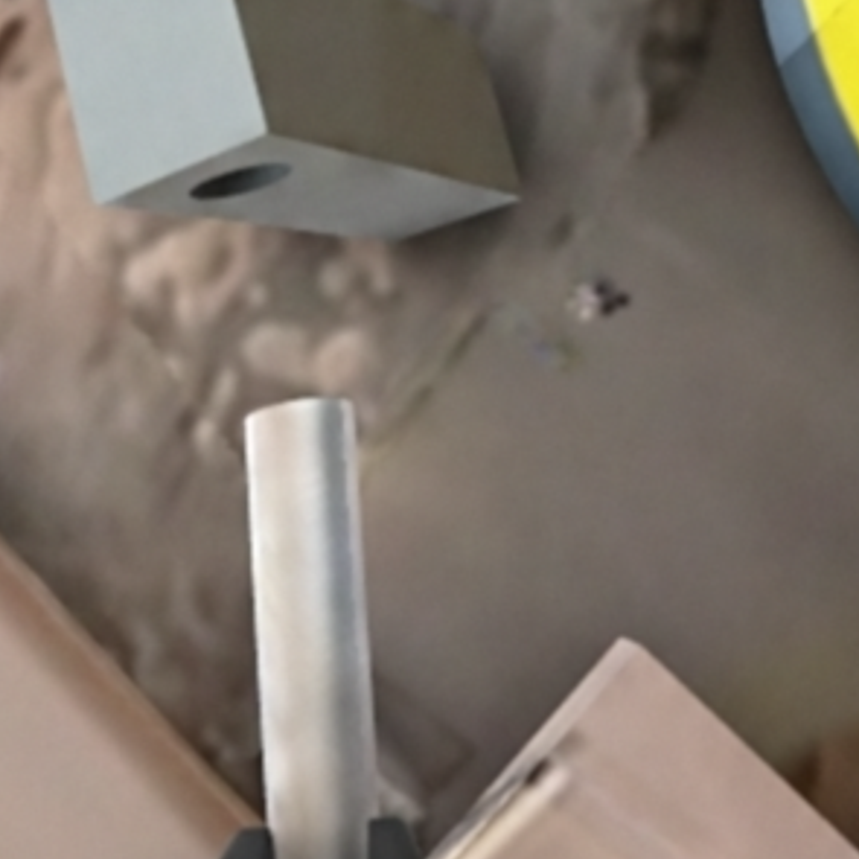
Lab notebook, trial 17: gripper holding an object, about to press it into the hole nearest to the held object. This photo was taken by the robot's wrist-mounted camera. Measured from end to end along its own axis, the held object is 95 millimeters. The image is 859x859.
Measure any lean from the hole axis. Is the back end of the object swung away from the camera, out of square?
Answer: No

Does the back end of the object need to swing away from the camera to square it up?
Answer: Yes

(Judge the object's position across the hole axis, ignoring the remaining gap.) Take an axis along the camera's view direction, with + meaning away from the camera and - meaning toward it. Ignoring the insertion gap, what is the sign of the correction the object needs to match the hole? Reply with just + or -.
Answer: +

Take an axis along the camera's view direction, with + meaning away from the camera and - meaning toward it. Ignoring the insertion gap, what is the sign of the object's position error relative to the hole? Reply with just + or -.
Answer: -

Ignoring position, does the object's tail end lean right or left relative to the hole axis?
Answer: Left

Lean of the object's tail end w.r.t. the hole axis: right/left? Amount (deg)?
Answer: Left, 10.5°

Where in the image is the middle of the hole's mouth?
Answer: [240, 181]

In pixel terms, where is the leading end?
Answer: [299, 407]

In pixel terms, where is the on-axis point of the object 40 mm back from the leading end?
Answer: [327, 816]

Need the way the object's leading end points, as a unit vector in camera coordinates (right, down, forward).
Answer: [-0.07, -0.98, 0.20]

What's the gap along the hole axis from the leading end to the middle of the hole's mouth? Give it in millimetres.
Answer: 27.4 mm

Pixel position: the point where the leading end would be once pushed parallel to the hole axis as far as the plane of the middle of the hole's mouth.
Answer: [233, 146]
